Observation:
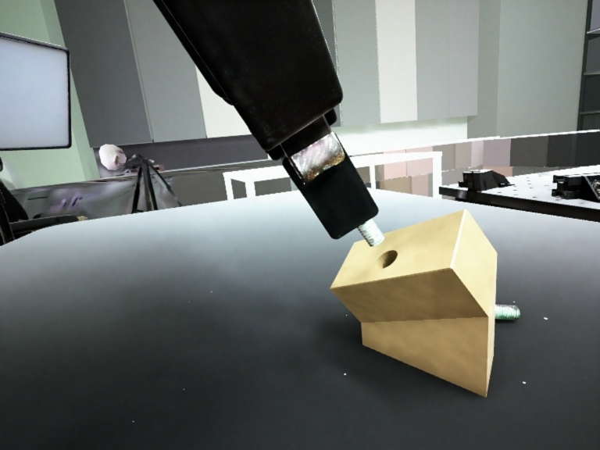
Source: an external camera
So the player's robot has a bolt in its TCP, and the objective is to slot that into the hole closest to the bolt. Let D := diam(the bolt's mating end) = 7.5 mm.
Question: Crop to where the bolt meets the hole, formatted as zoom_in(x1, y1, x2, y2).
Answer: zoom_in(330, 210, 430, 310)
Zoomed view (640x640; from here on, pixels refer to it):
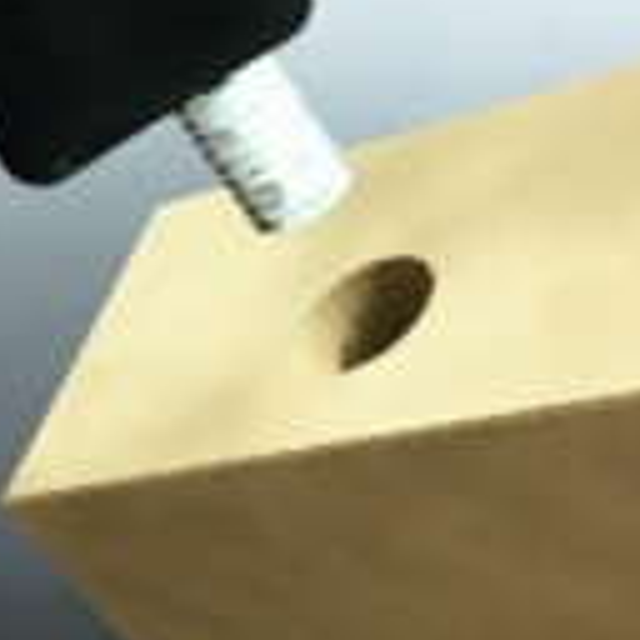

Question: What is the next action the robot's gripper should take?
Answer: Tilt the bolt's rear end 4° left and 2° toward the camera, pivoting on its leading end. Shift the bolt 1.9 mm left. Then guide it straight in.

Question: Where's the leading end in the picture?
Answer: (301, 196)

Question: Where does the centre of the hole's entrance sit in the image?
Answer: (361, 315)

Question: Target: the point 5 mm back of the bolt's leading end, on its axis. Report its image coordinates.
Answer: (261, 139)

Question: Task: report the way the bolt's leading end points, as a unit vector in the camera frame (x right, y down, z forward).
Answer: [0.59, 0.77, 0.25]

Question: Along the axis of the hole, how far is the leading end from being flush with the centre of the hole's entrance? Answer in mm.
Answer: 9.6 mm

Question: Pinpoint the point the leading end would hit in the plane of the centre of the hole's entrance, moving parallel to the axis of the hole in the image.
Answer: (382, 295)
